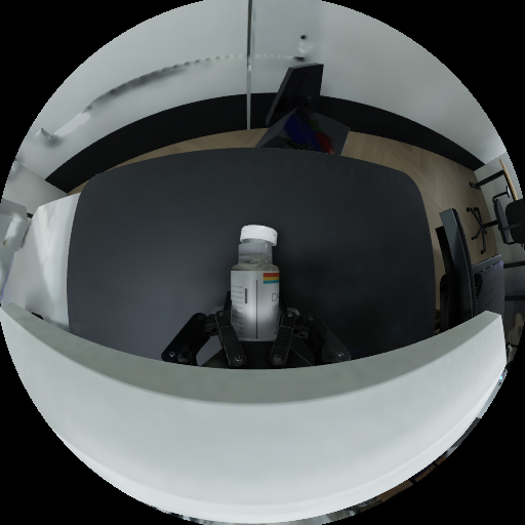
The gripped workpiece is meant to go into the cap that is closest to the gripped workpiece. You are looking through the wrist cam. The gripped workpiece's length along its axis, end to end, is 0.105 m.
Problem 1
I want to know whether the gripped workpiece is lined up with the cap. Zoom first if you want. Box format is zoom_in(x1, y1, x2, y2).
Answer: zoom_in(160, 150, 350, 340)
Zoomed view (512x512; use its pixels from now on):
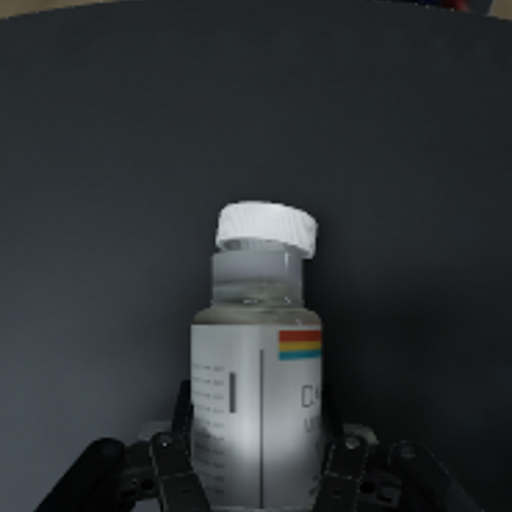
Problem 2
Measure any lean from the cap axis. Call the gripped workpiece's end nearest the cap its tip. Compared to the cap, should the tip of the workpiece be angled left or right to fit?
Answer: Right.
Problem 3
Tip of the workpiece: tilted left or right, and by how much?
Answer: Left by 7°
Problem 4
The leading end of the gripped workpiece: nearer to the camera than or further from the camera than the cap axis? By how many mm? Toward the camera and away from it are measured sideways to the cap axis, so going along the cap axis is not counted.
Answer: Hard to tell from this view: somewhere between 14 mm nearer and 8 mm further. A closer look or another angle would help.
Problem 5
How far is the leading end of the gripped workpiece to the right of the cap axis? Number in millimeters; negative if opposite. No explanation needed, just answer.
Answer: -3
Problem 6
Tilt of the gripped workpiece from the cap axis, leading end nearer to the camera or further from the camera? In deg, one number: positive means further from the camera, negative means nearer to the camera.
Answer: -5
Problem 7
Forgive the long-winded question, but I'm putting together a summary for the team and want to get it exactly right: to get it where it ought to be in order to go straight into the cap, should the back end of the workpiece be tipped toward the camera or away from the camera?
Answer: Toward
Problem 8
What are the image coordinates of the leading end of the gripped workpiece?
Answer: [257, 256]
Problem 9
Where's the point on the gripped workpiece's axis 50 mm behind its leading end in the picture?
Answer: [256, 384]
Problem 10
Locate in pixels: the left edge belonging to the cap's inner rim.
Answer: [221, 245]
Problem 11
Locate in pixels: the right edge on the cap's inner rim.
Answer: [307, 256]
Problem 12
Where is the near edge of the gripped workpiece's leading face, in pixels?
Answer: [258, 249]
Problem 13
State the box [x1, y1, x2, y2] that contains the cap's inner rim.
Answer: [222, 239, 307, 261]
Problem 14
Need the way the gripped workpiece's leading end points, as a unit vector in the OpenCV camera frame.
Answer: [0.01, -1.00, 0.04]
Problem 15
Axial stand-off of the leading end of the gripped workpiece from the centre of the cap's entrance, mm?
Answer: 4 mm
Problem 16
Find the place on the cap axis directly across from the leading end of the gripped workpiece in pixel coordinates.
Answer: [263, 260]
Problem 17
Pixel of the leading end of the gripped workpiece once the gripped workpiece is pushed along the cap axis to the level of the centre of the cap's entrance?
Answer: [258, 246]
